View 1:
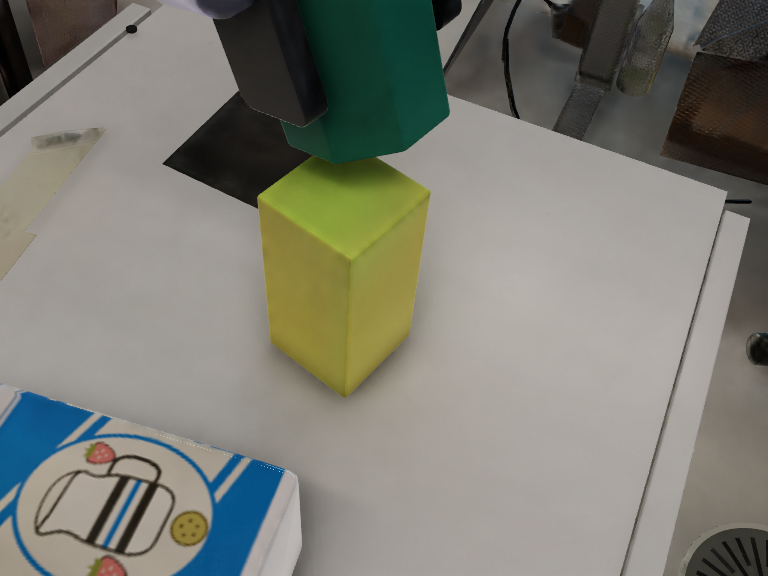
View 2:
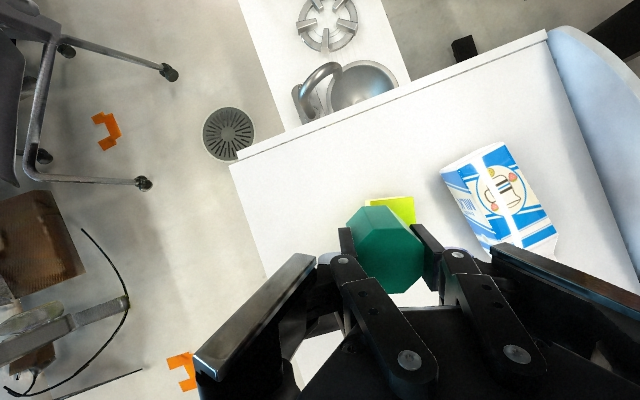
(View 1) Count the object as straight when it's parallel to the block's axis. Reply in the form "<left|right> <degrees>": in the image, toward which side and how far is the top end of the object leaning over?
left 15.0
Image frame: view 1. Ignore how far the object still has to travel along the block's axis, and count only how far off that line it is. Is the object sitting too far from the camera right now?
Yes
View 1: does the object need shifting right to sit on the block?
no
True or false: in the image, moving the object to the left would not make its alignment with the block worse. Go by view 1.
True
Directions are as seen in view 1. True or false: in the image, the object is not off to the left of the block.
True
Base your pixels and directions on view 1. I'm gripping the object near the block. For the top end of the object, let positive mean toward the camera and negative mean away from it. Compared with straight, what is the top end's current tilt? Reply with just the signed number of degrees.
-6.4
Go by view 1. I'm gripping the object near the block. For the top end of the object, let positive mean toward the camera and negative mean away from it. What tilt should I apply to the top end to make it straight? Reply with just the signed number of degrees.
6.4
